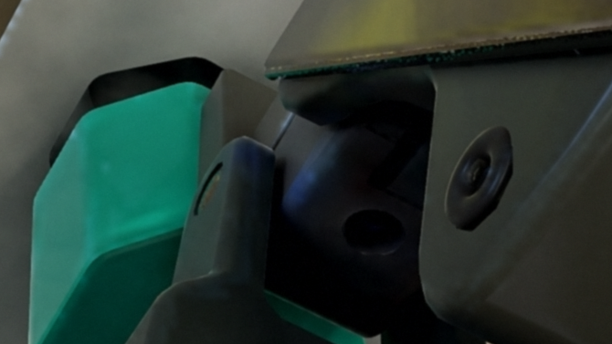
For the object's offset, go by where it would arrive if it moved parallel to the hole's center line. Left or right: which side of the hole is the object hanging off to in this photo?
left

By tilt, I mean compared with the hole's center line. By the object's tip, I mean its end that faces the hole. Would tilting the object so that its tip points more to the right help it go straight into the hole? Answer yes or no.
yes

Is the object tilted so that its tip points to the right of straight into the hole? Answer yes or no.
no

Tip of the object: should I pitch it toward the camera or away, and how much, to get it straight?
Toward, 10°

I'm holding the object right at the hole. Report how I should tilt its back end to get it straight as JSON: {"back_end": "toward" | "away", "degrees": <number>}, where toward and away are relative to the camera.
{"back_end": "away", "degrees": 10}
